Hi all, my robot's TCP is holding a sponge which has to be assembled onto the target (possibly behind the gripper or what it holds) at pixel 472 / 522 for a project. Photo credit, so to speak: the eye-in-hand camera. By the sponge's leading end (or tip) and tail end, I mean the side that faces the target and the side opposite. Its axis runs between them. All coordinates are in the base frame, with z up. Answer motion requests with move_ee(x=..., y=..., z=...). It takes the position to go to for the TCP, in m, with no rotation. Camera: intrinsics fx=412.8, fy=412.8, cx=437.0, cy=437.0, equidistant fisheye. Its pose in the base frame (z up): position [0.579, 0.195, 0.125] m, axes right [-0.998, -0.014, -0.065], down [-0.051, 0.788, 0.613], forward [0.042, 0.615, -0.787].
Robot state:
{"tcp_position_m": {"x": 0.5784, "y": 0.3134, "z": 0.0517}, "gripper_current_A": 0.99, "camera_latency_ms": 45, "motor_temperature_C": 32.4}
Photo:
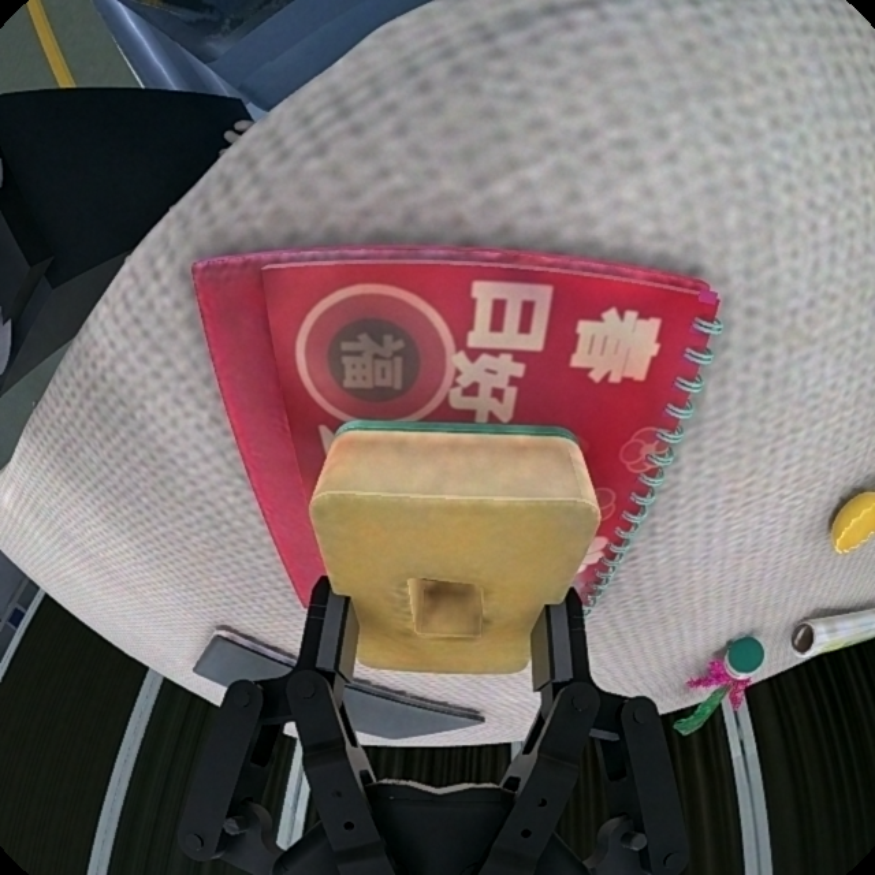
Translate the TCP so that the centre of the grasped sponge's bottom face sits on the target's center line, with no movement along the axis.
move_ee(x=0.5691, y=0.3245, z=0.0517)
